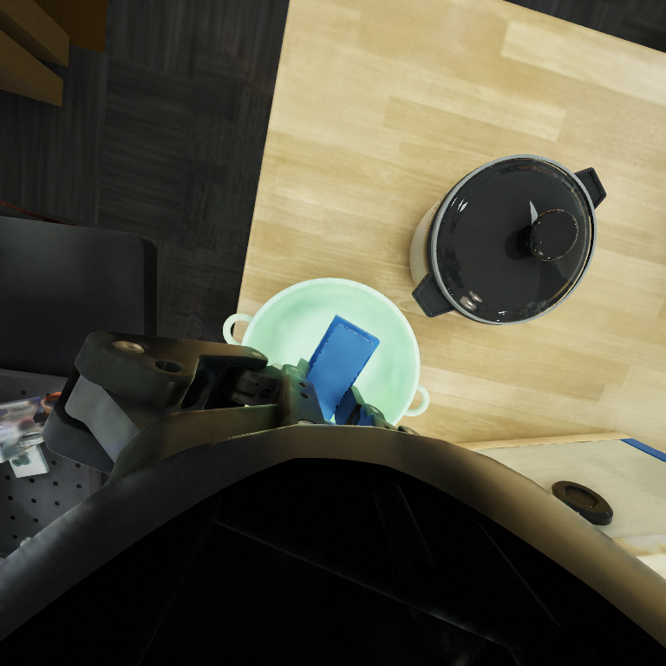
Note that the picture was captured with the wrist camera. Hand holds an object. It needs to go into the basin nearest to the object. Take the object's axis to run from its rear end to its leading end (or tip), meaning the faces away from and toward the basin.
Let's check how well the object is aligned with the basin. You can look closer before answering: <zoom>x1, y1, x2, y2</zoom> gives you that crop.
<zoom>130, 190, 500, 560</zoom>
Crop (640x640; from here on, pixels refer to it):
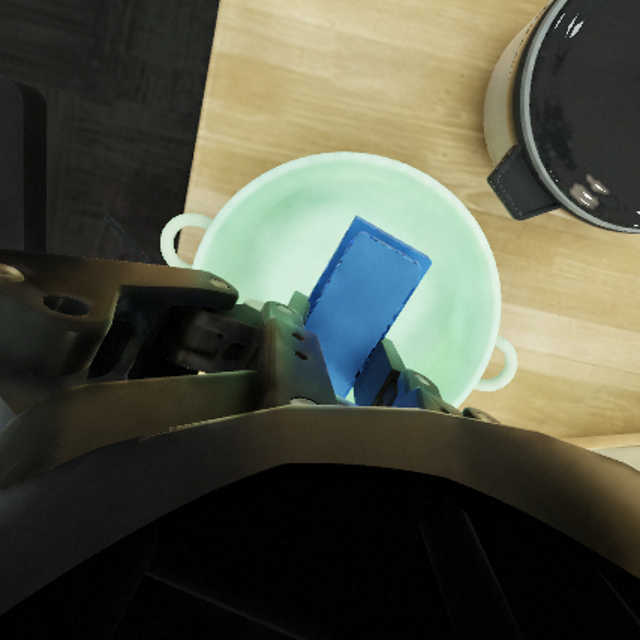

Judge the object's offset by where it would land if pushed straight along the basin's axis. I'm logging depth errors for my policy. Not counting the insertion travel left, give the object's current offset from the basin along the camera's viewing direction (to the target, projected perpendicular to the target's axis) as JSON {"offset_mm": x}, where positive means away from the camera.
{"offset_mm": -1.9}

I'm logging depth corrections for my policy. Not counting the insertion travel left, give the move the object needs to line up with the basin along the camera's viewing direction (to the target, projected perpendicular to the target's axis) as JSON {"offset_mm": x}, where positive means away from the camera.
{"offset_mm": 1.9}

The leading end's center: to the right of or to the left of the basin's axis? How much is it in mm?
5.8 mm left

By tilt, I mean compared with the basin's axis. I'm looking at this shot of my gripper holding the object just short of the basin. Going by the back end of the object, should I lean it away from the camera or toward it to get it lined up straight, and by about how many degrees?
Toward the camera, 3.3°

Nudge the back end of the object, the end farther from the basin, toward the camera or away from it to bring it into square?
Toward the camera
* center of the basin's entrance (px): x=344, y=312
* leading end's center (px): x=330, y=337
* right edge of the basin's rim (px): x=493, y=318
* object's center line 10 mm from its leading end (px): x=328, y=348
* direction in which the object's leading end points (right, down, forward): [0.02, -0.21, 0.98]
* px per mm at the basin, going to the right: 2.0
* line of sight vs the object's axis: 25.8°
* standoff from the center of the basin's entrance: 35.9 mm
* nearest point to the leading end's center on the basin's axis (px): x=344, y=342
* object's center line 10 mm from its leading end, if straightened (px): x=329, y=347
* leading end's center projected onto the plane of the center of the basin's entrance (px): x=333, y=308
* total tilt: 3.7°
